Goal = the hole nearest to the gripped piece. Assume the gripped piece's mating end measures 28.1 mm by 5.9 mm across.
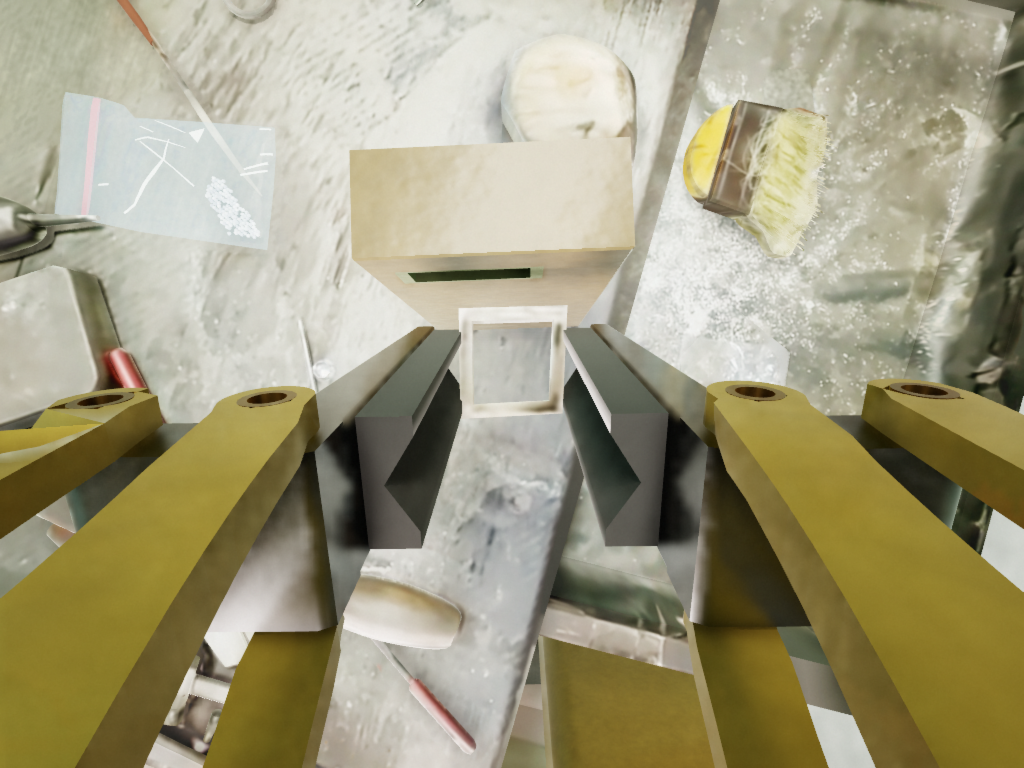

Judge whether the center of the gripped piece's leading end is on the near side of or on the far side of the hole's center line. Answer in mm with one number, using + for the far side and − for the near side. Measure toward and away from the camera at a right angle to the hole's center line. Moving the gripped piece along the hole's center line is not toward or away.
-3.4
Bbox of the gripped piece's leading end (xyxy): [458, 305, 567, 311]
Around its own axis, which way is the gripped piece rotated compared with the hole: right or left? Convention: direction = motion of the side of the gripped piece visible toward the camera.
Right
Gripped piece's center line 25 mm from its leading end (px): (515, 403)
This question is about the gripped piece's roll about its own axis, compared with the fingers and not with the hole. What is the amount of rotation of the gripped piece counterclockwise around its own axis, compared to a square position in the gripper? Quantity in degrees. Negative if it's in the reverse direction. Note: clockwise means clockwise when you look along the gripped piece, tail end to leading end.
-1
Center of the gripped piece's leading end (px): (512, 308)
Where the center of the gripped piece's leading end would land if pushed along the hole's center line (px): (511, 271)
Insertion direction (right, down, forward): [-0.03, -1.00, 0.04]
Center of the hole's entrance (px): (471, 275)
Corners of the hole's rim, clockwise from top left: (407, 273), (530, 268), (530, 277), (415, 282)
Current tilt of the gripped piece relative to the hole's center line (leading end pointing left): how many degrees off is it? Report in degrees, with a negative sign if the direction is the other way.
0
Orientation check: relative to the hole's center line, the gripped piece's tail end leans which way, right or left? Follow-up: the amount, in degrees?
0 degrees
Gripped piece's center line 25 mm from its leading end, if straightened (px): (516, 403)
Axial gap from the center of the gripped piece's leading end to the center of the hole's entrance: 9.9 mm
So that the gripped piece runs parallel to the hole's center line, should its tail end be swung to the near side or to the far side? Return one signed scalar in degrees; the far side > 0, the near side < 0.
-2
